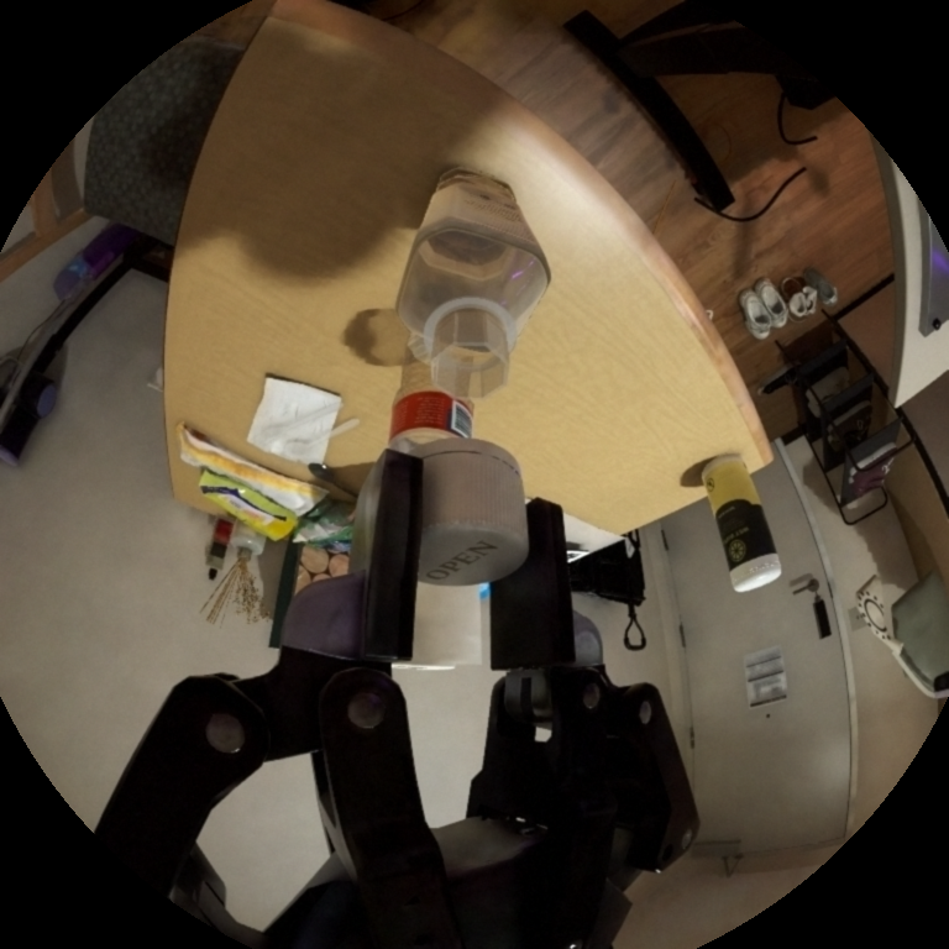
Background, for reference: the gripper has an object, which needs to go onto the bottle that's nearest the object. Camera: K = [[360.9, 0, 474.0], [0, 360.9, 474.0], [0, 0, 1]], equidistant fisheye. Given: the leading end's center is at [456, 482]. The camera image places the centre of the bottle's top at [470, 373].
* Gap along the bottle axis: 40.4 mm
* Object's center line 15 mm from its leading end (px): [458, 536]
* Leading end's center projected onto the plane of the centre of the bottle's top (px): [459, 371]

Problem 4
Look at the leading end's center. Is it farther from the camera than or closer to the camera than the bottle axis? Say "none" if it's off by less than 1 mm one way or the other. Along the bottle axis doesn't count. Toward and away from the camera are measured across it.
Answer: none

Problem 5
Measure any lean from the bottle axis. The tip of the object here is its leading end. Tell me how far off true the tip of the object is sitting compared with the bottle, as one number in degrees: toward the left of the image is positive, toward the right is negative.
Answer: 3°

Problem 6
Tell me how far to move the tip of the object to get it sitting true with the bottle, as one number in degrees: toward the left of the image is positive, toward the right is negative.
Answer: -3°

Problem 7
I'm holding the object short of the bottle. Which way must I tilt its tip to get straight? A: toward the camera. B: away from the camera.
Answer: A
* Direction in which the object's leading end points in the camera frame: [-0.06, -0.78, 0.63]
